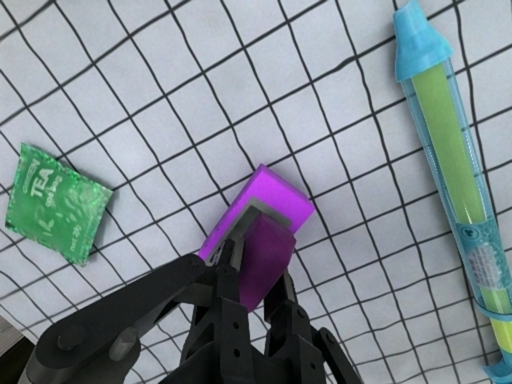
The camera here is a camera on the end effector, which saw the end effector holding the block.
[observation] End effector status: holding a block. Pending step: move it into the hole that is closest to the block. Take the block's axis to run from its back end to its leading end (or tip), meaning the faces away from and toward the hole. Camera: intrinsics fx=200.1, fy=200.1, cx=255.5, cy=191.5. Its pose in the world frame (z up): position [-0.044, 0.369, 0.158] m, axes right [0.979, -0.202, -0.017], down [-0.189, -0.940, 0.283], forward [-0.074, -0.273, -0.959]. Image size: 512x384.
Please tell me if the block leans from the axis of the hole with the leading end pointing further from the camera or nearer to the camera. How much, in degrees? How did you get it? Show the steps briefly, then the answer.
If it were straight, the block would be seen about 33° from end-on
It's seen about 27° from end-on
Its back end leans 33 - 27 = 6° nearer to the camera, so its leading end points further from the camera
Answer: further, 6°

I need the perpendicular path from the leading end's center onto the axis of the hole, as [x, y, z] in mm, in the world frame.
[-7.0, 3.7, 0.0]

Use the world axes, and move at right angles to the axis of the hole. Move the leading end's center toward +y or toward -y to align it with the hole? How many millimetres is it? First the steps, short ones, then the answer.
Move to the right ≈ -7.8 mm, along [0.96, -0.29, 0.00]
Move further from the camera ≈ -1.5 mm, along [-0.29, -0.96, 0.00]
y: -7.8 × -0.29 + -1.5 × -0.96 = 3.7 mm
Answer: +y, 3.7 mm

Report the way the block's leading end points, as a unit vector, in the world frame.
[-0.09, -0.08, -0.99]

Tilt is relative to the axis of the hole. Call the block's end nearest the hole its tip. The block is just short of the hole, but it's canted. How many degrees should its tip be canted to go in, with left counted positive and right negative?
-4°

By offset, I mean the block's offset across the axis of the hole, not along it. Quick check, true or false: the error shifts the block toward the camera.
False

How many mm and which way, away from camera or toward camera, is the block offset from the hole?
1.5 mm away from the camera.

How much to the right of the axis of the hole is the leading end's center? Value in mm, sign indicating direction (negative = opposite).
7.8

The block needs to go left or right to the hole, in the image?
Left

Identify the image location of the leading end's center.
(254, 252)

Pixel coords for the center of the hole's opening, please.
(245, 244)

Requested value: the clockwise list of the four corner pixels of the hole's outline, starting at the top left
(251, 203), (284, 226), (239, 280), (208, 261)

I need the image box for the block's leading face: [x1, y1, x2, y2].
[216, 210, 292, 290]

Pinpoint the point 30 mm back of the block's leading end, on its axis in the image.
(256, 274)

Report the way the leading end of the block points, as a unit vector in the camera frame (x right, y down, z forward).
[-0.06, -0.18, 0.98]

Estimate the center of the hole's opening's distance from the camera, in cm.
17.3 cm

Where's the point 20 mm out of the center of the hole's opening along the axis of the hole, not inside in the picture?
(243, 258)

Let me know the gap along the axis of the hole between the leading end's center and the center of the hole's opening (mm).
7.9 mm

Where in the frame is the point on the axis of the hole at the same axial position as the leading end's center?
(244, 249)

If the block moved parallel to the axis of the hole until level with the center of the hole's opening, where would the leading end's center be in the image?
(254, 246)
